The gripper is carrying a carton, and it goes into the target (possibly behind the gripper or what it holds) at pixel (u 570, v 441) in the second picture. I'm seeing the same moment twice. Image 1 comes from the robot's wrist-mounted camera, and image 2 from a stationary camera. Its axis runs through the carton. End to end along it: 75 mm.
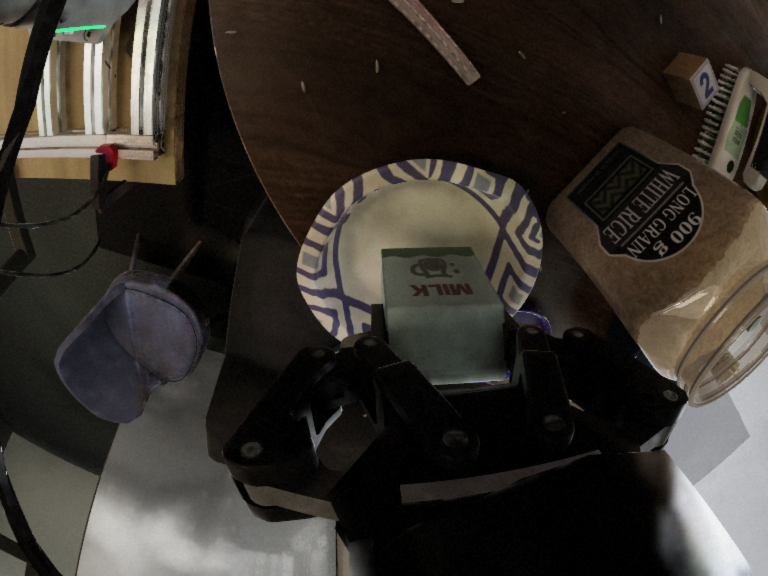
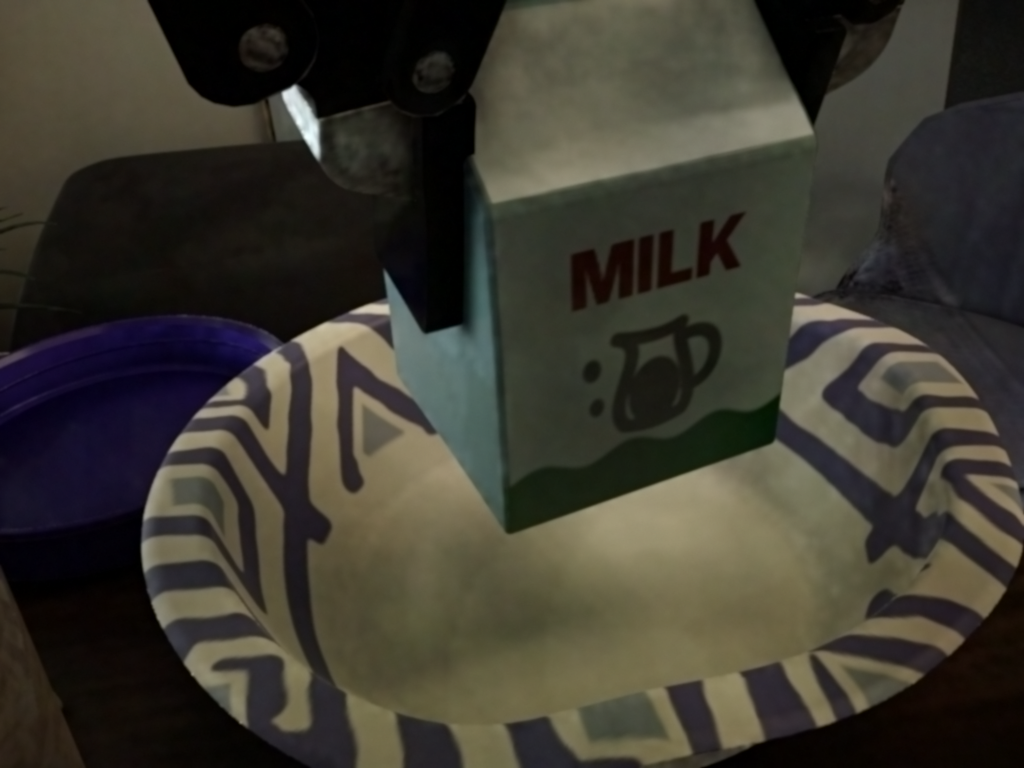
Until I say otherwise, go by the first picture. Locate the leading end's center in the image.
(423, 284)

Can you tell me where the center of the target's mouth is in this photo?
(426, 277)

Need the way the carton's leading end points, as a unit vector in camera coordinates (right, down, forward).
[-0.05, -0.56, 0.82]

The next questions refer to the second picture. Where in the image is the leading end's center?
(577, 412)

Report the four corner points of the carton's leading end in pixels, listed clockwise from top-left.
(397, 380), (628, 315), (777, 448), (507, 543)

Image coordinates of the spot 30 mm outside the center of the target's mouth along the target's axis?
(561, 290)

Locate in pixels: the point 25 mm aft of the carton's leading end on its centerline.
(576, 290)

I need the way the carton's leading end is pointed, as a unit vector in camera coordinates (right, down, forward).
[0.04, 0.82, 0.57]

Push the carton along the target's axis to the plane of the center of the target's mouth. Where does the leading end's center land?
(578, 434)

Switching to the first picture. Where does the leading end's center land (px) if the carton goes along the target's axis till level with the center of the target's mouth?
(422, 279)

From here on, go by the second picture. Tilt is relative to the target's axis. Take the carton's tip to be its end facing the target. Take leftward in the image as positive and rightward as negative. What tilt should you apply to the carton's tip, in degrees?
-3°

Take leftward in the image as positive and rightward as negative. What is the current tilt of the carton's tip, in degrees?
3°

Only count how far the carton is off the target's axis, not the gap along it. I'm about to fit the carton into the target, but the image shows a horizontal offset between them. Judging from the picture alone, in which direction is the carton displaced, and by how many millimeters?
Right, 1 mm.

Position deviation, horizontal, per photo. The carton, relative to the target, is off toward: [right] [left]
Right

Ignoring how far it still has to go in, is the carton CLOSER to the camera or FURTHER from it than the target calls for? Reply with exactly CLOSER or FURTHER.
FURTHER

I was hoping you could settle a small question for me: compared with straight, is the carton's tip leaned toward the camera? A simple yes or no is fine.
No

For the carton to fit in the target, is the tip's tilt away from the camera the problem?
Yes
